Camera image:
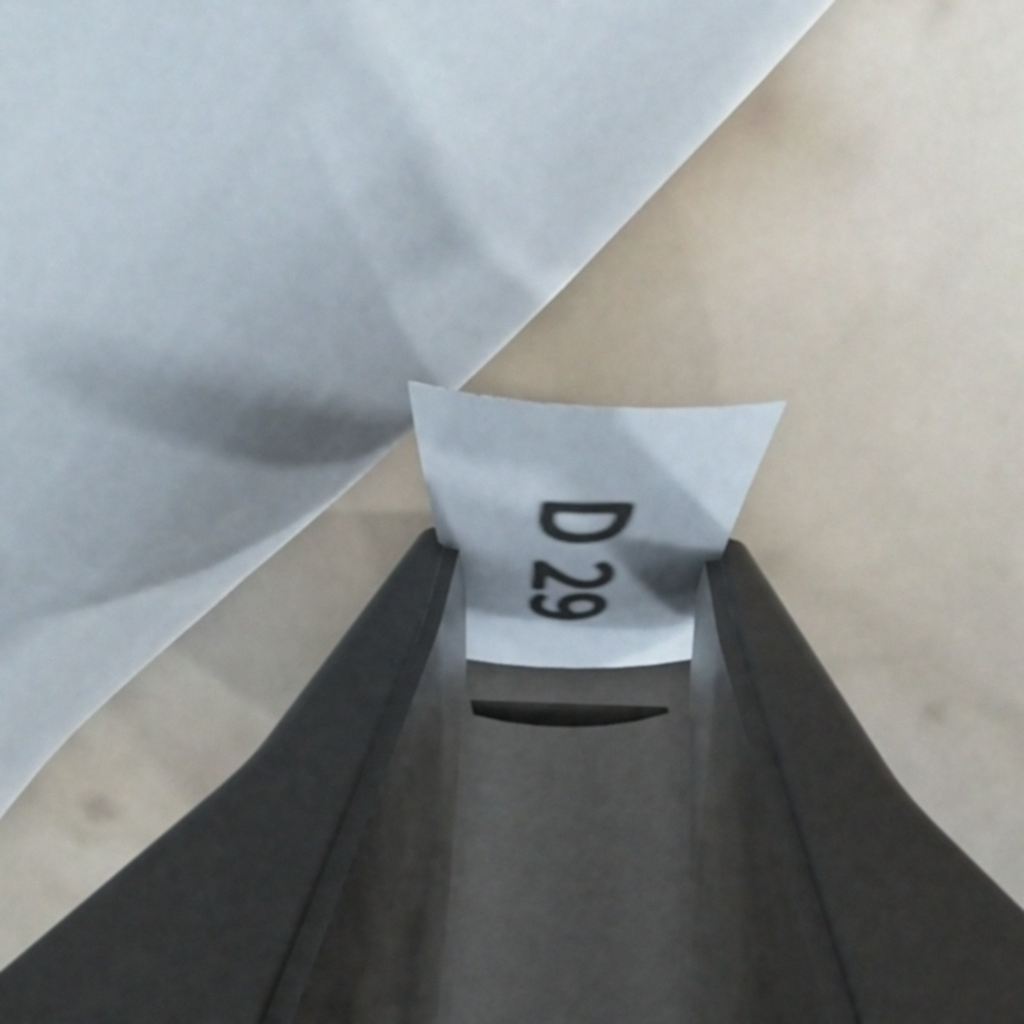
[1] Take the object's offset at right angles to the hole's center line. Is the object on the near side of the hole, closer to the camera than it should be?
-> Yes
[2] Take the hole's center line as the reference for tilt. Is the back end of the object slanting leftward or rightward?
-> It slants rightward.
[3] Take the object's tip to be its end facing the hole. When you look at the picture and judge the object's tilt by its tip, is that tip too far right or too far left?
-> The tip is too far left.
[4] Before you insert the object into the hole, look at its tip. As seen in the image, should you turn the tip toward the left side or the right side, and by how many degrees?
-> The right side, 4 degrees
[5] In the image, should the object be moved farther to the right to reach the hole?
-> No
